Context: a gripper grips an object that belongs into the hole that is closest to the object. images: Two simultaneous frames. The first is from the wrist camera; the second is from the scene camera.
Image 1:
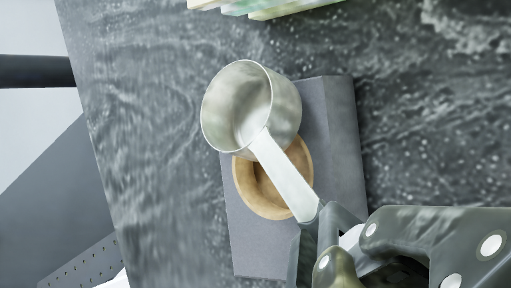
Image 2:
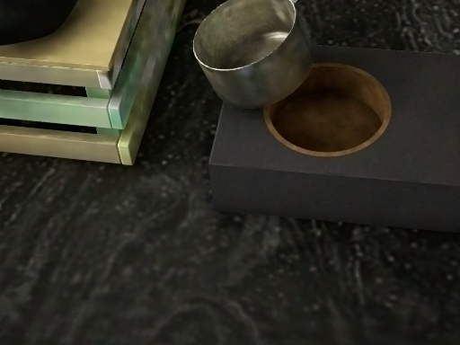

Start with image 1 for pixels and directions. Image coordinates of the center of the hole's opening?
(270, 170)
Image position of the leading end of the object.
(268, 119)
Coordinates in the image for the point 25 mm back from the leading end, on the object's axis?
(232, 104)
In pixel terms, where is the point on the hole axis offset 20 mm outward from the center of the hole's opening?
(245, 176)
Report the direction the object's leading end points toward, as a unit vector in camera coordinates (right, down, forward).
[0.63, 0.21, 0.74]
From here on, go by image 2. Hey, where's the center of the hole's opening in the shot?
(327, 107)
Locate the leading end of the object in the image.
(265, 72)
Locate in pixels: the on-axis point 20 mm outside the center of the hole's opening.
(327, 71)
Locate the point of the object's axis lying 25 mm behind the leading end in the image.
(242, 27)
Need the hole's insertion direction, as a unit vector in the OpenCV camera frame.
[0.07, 0.63, 0.77]
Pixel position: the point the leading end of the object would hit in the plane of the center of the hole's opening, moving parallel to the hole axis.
(266, 87)
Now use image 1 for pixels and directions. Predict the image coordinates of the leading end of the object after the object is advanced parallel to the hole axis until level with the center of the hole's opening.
(278, 117)
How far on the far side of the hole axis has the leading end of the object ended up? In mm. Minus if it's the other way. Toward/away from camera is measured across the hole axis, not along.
-10
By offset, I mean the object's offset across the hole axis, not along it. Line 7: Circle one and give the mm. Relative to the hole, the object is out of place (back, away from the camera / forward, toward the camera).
Forward, toward the camera, 10 mm
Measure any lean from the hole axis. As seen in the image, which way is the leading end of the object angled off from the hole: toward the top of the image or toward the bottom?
bottom
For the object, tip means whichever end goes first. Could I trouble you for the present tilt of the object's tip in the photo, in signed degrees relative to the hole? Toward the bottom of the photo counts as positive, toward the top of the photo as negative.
+18°
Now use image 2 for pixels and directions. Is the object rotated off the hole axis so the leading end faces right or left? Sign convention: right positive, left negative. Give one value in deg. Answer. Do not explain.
18
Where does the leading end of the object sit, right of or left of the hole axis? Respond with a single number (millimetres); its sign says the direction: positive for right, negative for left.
-24
